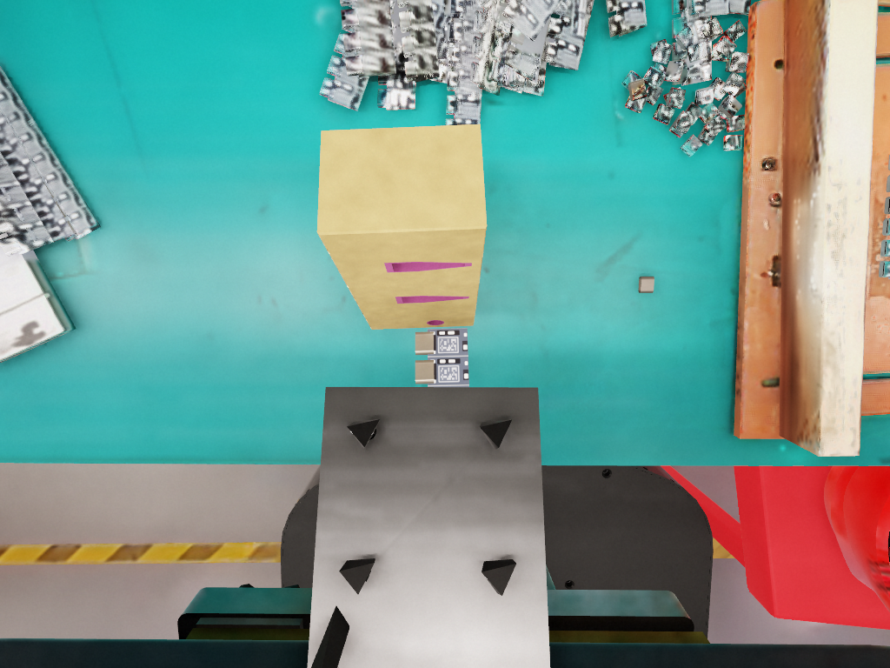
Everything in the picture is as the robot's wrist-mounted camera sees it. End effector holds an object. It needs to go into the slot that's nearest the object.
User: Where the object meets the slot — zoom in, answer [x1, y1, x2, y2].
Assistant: [380, 290, 510, 420]
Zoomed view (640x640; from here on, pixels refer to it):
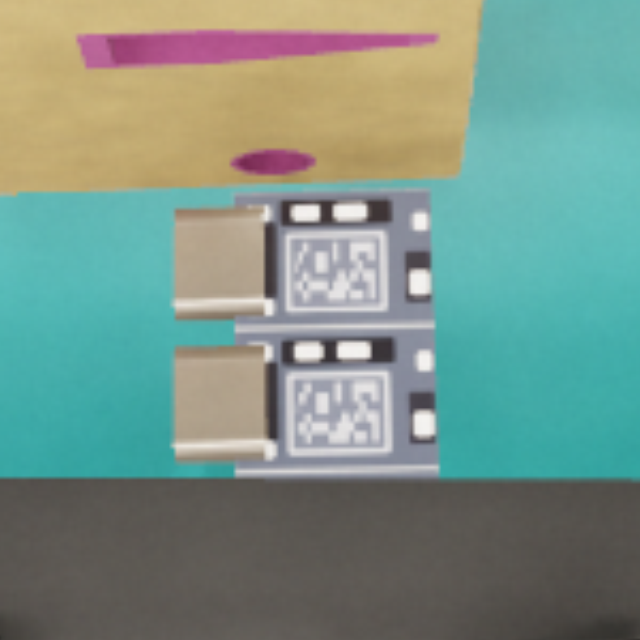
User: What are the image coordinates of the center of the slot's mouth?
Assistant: (259, 45)
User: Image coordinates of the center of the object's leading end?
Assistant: (302, 192)
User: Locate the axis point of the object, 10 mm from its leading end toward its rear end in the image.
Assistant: (306, 319)
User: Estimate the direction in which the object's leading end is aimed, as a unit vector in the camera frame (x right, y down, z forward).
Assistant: [-0.03, -0.96, 0.28]
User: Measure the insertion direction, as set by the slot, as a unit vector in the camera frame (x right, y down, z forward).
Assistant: [-0.03, -0.96, 0.28]
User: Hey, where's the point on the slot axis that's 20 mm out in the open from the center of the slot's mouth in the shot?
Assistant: (266, 296)
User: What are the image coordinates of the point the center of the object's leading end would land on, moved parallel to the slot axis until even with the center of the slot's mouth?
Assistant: (297, 51)
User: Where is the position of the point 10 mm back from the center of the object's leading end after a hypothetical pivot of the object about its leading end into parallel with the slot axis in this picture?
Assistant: (306, 319)
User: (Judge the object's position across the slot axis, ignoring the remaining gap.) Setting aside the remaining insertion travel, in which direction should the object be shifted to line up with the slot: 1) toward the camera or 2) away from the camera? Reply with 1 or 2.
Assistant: 1
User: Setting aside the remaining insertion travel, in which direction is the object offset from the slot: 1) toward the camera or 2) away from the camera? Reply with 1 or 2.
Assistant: 2
